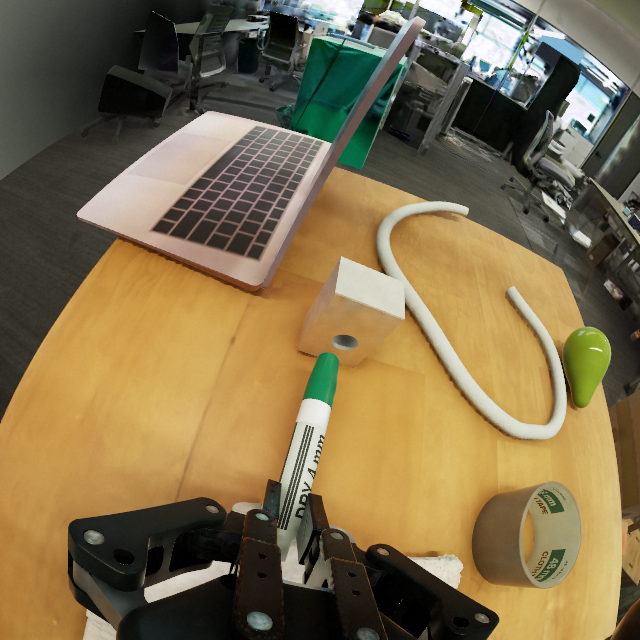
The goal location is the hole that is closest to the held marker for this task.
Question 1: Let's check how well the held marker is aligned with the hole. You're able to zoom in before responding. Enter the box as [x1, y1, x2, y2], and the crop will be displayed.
[250, 260, 430, 440]
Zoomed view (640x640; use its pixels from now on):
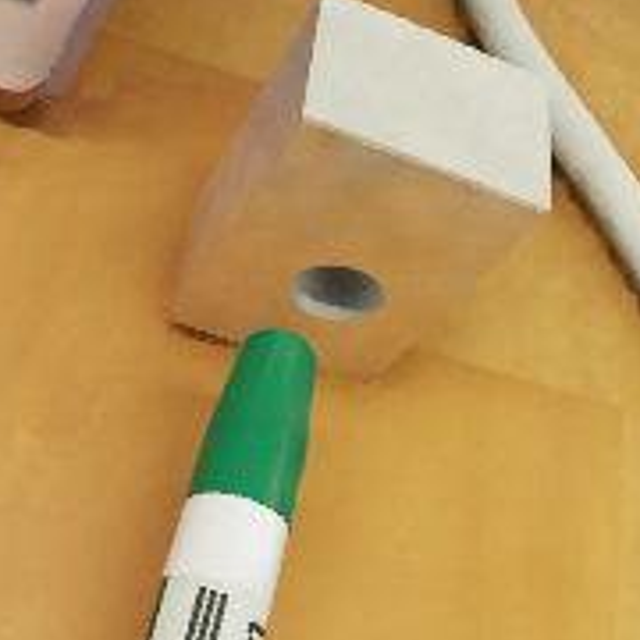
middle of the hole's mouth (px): (337, 294)
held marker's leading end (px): (281, 346)
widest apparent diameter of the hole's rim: 98 px
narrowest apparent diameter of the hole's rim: 54 px
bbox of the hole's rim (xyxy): [288, 265, 385, 320]
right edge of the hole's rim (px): (385, 301)
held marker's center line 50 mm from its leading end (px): (206, 607)
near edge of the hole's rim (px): (341, 266)
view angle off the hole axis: 56.3°
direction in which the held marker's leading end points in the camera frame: [0.25, -0.75, 0.62]
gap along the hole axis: 18 mm
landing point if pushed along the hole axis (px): (294, 265)
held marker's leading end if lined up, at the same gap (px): (326, 374)

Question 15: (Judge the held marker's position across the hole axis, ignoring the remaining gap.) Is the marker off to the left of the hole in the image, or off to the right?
It's off to the left.

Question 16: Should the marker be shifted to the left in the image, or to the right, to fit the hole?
It should be shifted to the right.

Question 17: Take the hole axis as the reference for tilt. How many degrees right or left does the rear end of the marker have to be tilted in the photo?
5.6° right.

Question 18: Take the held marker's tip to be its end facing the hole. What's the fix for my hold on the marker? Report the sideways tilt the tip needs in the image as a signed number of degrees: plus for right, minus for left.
-5.6°

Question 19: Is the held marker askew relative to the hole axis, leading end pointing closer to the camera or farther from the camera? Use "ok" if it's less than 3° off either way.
ok

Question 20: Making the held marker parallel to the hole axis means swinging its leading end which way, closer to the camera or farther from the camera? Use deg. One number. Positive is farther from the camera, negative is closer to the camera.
-1.7

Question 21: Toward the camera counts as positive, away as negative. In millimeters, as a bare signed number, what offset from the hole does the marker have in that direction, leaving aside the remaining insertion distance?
7

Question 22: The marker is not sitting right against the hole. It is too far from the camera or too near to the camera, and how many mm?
Too near to the camera, by 7 mm.
